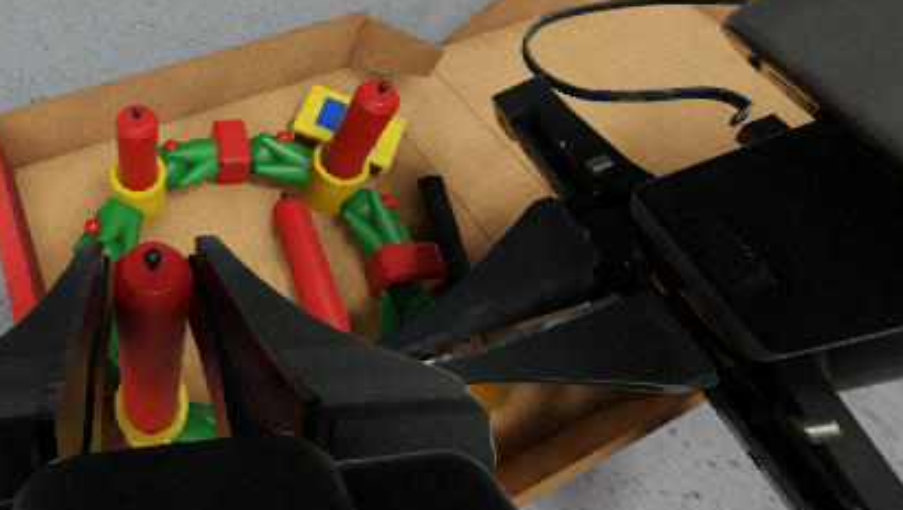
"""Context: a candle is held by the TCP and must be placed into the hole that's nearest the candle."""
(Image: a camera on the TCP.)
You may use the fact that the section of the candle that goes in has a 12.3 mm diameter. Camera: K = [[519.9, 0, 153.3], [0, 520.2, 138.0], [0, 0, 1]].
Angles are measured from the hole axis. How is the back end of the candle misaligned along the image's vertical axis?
Tilted up
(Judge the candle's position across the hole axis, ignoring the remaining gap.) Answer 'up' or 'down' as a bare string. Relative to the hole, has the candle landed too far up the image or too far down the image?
down
